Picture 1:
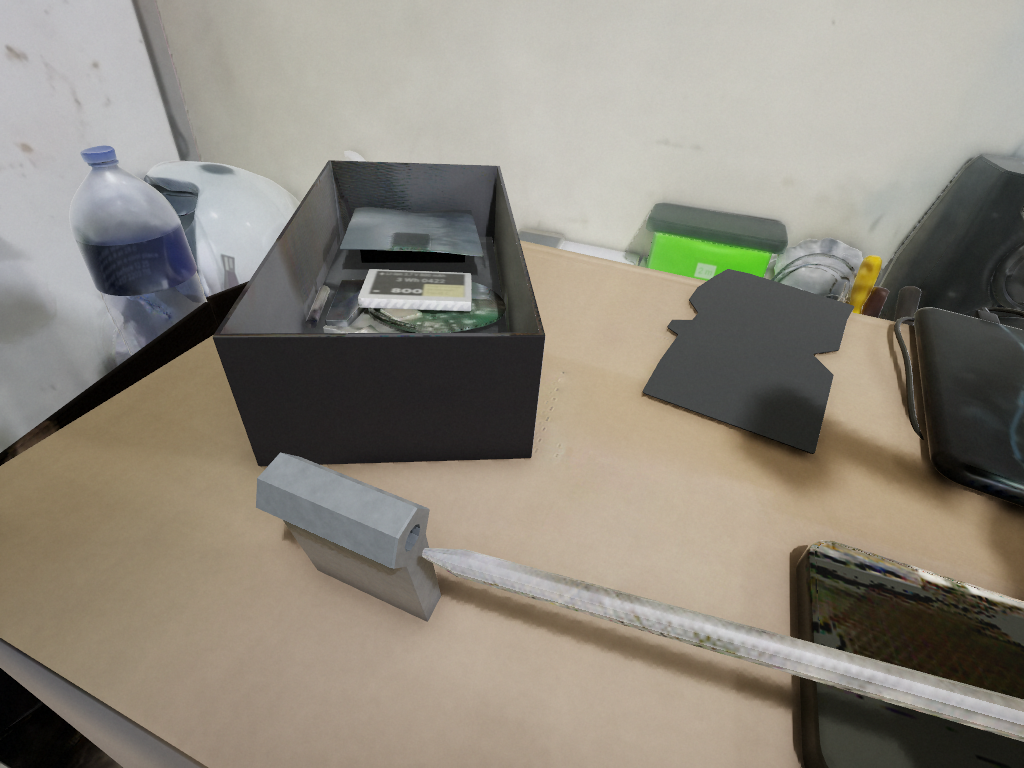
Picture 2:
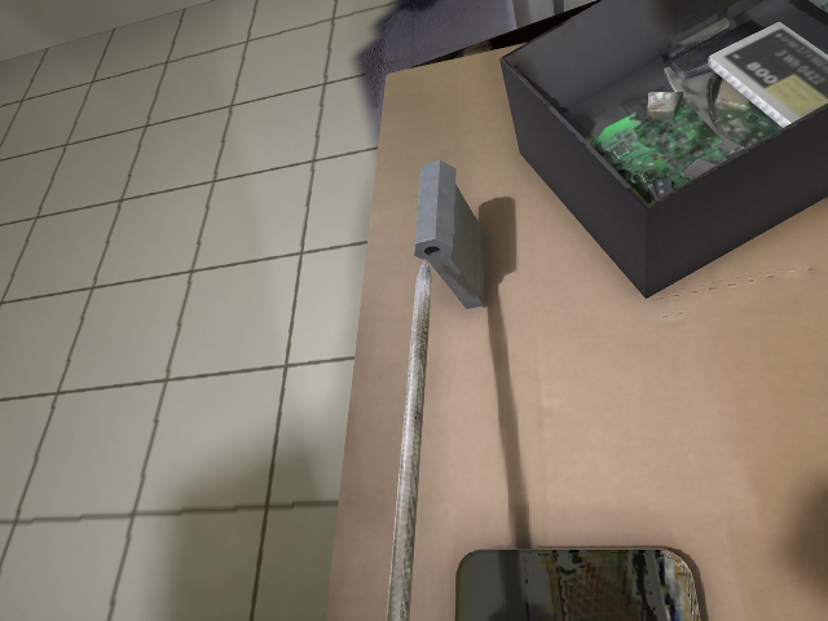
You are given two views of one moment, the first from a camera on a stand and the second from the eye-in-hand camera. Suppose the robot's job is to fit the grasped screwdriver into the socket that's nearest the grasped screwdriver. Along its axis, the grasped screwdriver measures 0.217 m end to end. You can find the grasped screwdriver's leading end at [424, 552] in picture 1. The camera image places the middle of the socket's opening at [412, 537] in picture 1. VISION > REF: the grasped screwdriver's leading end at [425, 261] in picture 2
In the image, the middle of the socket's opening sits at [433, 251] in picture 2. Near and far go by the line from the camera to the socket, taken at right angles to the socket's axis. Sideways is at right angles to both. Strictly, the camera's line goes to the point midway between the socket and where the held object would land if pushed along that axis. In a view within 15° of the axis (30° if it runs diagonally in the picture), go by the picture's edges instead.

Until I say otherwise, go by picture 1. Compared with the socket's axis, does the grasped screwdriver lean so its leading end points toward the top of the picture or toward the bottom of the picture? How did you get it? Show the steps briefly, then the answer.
Leading end at [424, 552]
50 mm back along its center line: [669, 620]
If it were straight, that would be at [660, 653]
The difference has a component of 34.2 px toward the top of the picture
At about 5.86 px/mm, that's 34.2 / 5.86 = 5.8 mm
Its back end leans asin(5.8 / 50) = 7° that way, so its leading end points toward the bottom of the picture
Answer: Down
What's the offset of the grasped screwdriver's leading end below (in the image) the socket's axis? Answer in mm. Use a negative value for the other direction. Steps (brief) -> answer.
Leading end at [424, 552], socket at [412, 537]
Gap along the axis ≈ 4.4 mm
Pushed straight in, it lands at [406, 545]
Its miss has a component of 9.0 px toward the bottom of the picture
Scale that way ≈ 4.92 px/mm
Offset = 9.0 / 4.92 = 1.8 mm
Answer: +1.8
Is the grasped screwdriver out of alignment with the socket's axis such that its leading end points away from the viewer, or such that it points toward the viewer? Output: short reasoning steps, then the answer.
If it were straight, the grasped screwdriver would be seen about 71° from end-on
It's seen about 65° from end-on
Its back end leans 71 - 65 = 6° toward the viewer, so its leading end points away from the viewer
Answer: Away
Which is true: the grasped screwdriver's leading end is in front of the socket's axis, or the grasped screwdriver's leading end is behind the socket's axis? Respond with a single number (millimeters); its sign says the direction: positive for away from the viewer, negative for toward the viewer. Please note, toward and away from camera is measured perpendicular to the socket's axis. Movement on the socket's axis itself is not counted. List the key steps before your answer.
Picture 1: leading end at [424, 552], socket at [412, 537]
Picture 2: leading end at [425, 261], socket at [433, 251]
Let g be the gap along the axis, d the offset away from picture 1's camera, and s the offset downward in picture 1
s ≈ 1.8 mm
In picture 1 it looks 3.5 mm out along the axis: 0.94 g + 0.35 d = 3.5
In picture 2 it looks -2.5 mm across the axis (right is positive): 0.73 d - 0.68 s = -2.5
Solving: g = 4.4 mm, d = -1.7 mm
Answer: -1.7
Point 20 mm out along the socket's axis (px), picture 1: [496, 573]
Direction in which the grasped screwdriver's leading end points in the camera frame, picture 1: [-0.93, -0.13, 0.34]
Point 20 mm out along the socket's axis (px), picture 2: [430, 298]
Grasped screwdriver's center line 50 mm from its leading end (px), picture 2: [416, 378]
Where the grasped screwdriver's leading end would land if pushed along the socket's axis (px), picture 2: [426, 251]
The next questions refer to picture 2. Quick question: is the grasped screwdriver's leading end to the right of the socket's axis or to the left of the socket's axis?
Left
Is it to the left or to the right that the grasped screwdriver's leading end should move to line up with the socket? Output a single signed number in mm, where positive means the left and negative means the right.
-2.5
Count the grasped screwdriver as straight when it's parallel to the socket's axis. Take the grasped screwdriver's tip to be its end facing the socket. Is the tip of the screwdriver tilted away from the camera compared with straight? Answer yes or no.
yes
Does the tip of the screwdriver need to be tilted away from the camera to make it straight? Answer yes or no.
no
